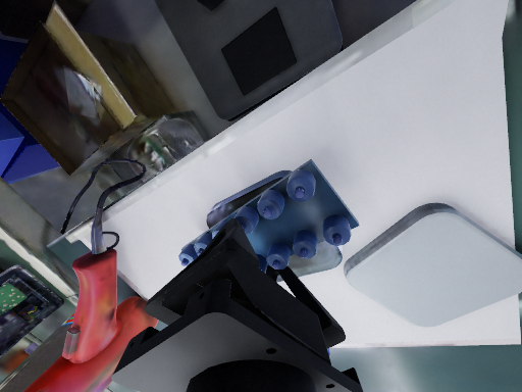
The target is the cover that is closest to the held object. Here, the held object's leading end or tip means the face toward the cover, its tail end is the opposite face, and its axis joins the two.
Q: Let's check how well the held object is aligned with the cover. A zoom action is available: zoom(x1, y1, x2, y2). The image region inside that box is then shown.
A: zoom(70, 60, 350, 340)
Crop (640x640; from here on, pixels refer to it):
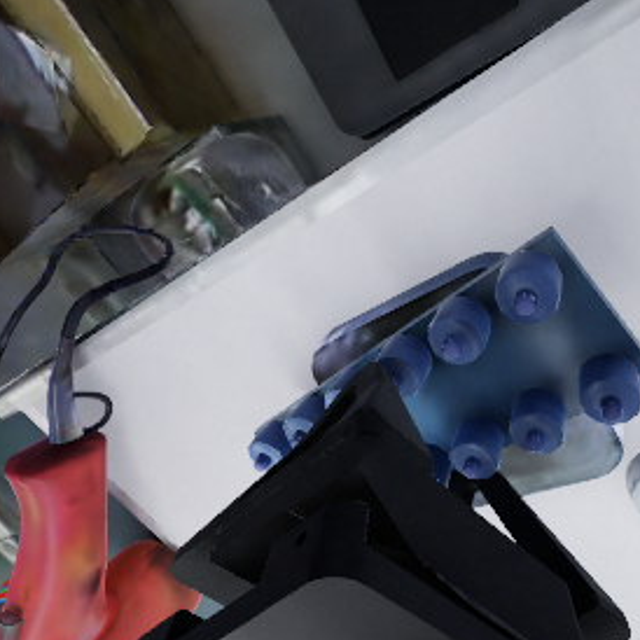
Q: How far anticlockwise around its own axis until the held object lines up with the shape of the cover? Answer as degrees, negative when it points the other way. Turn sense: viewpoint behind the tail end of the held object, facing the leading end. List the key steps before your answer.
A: Across its leading end, its midline runs from [373, 347] to [470, 452]
Matched to the cover, that would run from [381, 343] to [462, 455]
So it's rolled about 8° anticlockwise
Final answer: -8
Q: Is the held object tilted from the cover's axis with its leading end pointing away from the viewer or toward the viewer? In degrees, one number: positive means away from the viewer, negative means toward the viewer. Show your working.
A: If it were straight, the held object would be seen about 42° from end-on
It's seen about 43° from end-on
Its tail end leans 43 - 42 = 1° away from the viewer, so its leading end points toward the viewer
Final answer: -1
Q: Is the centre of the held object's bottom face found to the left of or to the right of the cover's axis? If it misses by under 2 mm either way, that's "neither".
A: left
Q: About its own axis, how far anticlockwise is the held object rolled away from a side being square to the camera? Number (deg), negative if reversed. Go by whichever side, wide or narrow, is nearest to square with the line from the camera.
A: -29
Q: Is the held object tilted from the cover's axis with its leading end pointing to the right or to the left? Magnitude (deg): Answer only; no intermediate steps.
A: 2 deg right
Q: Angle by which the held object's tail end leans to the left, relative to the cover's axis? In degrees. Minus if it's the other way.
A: 2
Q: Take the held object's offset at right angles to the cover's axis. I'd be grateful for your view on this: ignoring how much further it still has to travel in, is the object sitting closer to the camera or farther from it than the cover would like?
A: closer
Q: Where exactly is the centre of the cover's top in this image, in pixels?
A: [460, 413]
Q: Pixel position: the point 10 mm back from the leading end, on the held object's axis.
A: [416, 418]
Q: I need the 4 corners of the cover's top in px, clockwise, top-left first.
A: [294, 359], [511, 250], [638, 470], [425, 522]
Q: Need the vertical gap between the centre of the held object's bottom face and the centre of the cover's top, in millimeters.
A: 16.4
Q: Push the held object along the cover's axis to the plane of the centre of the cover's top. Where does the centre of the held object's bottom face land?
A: [432, 378]
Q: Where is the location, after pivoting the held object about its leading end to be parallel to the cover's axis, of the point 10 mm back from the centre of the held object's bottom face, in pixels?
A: [417, 418]
